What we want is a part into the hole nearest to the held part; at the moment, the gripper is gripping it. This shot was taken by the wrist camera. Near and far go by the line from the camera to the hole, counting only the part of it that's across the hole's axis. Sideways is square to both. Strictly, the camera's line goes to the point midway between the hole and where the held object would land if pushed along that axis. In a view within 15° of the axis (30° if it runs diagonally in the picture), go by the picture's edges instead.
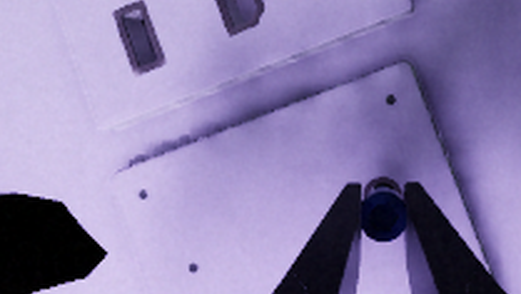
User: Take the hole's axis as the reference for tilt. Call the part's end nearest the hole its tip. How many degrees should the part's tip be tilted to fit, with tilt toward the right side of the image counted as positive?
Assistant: 3.0°
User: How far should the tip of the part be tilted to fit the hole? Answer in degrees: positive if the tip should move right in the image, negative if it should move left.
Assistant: +3.0°
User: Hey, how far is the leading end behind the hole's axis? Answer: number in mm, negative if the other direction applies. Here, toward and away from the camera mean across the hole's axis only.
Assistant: -0.6
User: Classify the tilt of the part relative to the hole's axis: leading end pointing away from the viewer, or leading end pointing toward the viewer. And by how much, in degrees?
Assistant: Away, 7.5°
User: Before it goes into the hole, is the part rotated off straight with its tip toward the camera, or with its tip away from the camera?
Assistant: It's rotated with its tip away from the camera.
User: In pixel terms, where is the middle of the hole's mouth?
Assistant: (382, 195)
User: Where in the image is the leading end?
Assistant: (382, 198)
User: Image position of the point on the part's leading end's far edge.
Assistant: (377, 211)
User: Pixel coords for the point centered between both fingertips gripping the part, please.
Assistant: (379, 197)
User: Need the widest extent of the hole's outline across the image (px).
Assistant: 27 px
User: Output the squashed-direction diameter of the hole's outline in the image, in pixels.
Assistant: 26 px
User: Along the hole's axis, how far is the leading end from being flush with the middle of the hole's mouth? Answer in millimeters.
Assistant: Hard to tell at this size: roughly 2 to 18 mm. A closer look would settle it.
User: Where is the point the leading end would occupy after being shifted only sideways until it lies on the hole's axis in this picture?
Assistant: (381, 200)
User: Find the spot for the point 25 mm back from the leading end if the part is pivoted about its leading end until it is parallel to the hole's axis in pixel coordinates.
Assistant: (372, 224)
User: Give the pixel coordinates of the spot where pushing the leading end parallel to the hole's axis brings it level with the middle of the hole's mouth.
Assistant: (383, 194)
